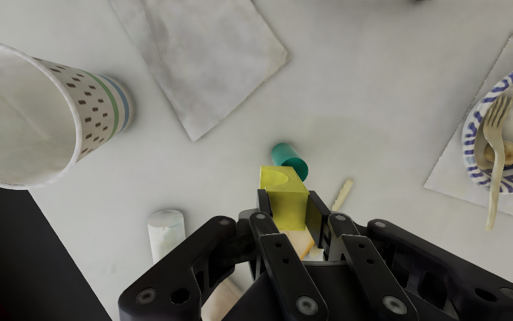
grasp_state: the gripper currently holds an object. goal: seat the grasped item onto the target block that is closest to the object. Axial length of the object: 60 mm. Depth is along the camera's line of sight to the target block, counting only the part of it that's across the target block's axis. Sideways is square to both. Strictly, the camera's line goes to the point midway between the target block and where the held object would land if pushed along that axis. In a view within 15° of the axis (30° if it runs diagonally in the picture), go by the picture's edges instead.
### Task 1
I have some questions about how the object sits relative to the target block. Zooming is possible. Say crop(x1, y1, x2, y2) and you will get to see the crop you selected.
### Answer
crop(230, 140, 350, 260)
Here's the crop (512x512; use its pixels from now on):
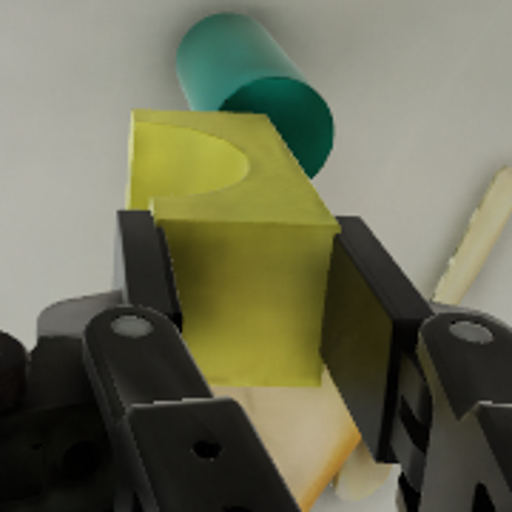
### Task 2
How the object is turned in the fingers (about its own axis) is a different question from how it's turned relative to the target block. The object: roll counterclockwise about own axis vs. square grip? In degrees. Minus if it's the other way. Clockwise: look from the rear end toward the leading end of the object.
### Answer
0
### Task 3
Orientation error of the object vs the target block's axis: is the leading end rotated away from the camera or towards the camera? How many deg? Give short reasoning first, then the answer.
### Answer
If it were straight, the object would be seen about 25° from end-on
It's seen about 22° from end-on
Its rear end leans 25 - 22 = 3° towards the camera, so its leading end points away from the camera
So: Away, 3°
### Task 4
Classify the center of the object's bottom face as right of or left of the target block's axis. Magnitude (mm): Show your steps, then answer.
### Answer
Leading end at (193, 174), target block at (272, 138)
Gap along the axis ≈ 3.6 mm
Pushed straight on, it lands at (191, 168)
Its miss has a component of 85.8 px left
Scale that way ≈ 4.52 px/mm
Offset = 85.8 / 4.52 = 19.0 mm
So: Left, 19.0 mm
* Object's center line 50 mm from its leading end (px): (230, 277)
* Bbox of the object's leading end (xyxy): [123, 107, 266, 238]
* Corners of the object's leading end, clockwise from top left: (131, 107), (266, 113), (253, 238), (123, 234)
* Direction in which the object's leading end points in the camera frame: [-0.05, -0.27, 0.96]
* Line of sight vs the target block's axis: 25°
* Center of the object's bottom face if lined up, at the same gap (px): (276, 144)
